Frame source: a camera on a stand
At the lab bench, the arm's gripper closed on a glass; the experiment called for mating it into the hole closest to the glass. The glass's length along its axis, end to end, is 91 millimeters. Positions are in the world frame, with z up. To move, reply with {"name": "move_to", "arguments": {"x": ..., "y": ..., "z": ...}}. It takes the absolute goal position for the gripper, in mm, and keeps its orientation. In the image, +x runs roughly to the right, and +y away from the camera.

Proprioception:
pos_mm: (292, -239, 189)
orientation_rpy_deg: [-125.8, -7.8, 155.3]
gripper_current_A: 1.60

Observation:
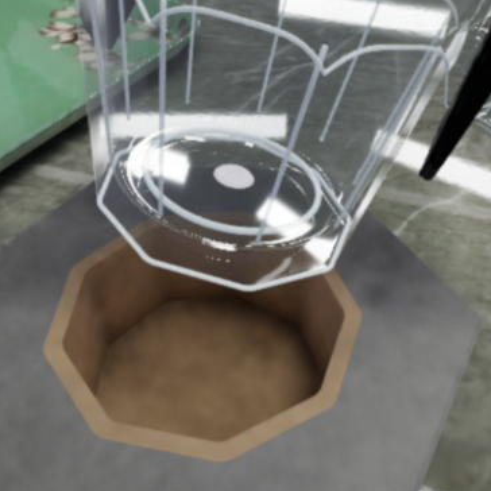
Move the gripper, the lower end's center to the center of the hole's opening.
{"name": "move_to", "arguments": {"x": 286, "y": -255, "z": 166}}
